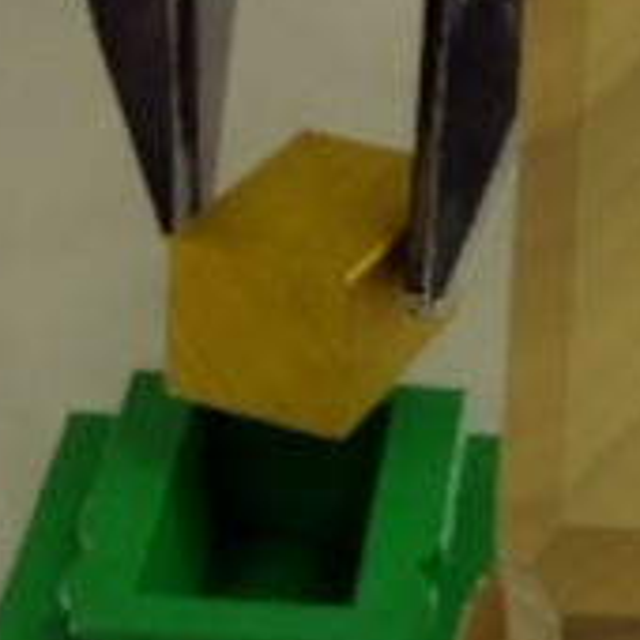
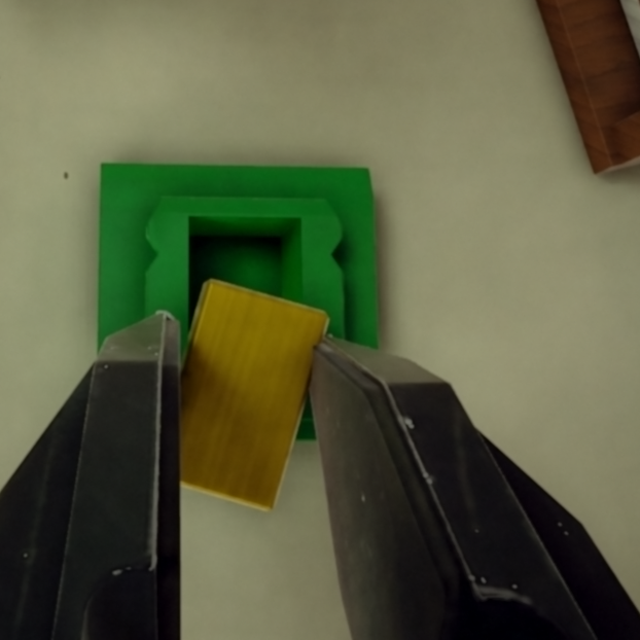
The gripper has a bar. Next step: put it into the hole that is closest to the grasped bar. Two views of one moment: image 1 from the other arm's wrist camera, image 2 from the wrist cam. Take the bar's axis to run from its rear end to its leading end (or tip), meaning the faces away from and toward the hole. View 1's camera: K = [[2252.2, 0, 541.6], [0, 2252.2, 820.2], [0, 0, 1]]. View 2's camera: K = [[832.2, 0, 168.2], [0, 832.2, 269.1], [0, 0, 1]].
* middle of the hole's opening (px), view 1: x=270, y=494
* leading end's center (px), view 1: x=317, y=356
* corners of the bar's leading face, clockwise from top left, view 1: x=161, y=398, x=294, y=276, x=461, y=317, x=343, y=446
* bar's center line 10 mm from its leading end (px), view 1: x=321, y=245
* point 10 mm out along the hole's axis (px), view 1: x=261, y=394
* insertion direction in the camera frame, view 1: [-0.02, 0.70, 0.72]
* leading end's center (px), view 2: x=234, y=381
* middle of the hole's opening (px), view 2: x=245, y=305
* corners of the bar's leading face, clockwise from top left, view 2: x=205, y=277, x=314, y=309, x=262, y=485, x=154, y=453
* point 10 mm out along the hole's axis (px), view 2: x=256, y=298
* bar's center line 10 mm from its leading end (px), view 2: x=238, y=391
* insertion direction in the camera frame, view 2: [-0.05, 0.14, 0.99]
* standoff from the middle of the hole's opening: 6.1 mm
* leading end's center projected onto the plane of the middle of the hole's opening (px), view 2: x=228, y=381
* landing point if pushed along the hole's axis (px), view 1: x=321, y=415
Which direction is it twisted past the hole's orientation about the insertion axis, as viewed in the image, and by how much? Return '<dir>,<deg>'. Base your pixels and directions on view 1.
clockwise,15.8
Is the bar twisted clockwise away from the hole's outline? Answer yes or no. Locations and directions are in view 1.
Yes
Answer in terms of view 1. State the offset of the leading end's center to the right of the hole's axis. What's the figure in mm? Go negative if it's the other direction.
4.8
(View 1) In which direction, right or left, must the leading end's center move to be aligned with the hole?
left
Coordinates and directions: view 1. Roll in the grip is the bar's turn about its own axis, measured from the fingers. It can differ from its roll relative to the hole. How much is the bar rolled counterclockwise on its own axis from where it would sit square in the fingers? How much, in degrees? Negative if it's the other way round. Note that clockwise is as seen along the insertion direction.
-15.5
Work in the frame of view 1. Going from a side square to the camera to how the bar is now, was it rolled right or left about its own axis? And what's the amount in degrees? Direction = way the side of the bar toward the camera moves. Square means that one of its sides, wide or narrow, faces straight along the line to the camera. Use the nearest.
left, 23.0°
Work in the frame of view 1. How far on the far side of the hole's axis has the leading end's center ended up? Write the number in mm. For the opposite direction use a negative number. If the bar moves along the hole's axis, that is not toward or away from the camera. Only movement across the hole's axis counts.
10.6
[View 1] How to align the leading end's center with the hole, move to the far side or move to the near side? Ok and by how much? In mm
near side, 10.6 mm
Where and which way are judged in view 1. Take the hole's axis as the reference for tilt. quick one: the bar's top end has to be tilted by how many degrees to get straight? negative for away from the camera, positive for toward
+6.7°
